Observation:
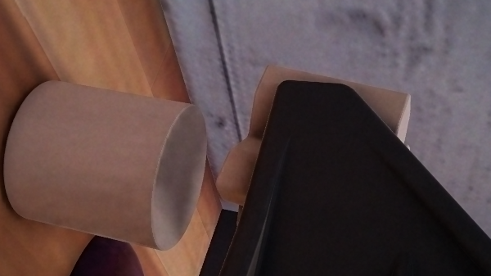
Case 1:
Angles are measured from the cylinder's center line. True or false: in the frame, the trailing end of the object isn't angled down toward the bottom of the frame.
False
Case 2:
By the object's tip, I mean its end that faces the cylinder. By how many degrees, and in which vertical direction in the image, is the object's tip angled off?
4° up
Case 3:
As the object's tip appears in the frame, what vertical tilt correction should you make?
Tip tilted down
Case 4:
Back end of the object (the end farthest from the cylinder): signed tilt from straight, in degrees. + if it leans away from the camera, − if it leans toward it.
-6°
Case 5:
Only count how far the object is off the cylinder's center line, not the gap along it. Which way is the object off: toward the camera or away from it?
Toward the camera, 2 mm.
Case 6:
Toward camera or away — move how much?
2 mm away from the camera.
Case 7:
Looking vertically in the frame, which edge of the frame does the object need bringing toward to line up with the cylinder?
The bottom edge
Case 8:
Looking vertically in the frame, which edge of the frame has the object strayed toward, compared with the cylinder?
The top edge
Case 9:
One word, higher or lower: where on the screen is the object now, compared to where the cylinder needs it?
higher
